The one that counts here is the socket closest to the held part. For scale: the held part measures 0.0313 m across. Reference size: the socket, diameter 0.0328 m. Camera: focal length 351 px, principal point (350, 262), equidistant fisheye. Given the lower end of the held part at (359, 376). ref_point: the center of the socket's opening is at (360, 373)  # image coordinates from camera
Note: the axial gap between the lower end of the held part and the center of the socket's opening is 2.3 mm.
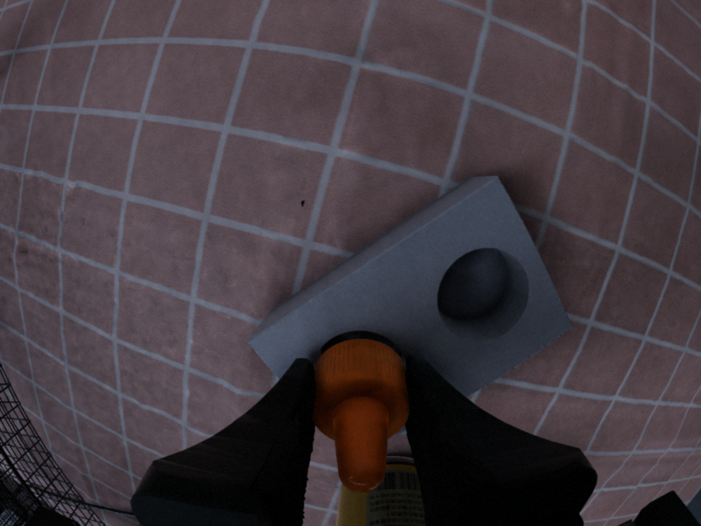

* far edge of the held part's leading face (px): (357, 408)
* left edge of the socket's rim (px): (313, 369)
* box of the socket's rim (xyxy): [313, 330, 406, 410]
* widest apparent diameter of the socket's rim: 93 px
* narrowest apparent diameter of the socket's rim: 79 px
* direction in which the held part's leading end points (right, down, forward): [0.00, -0.34, 0.94]
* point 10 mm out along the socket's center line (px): (359, 388)
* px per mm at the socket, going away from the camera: 2.4
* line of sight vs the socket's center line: 31 degrees
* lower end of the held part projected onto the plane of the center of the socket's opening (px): (359, 372)
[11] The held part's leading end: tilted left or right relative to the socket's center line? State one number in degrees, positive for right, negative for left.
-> -4
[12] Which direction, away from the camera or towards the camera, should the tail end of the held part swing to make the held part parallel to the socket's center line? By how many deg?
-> towards, 7 degrees
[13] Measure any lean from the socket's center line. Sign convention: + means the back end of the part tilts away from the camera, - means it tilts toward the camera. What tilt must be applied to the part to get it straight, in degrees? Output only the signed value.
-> -7
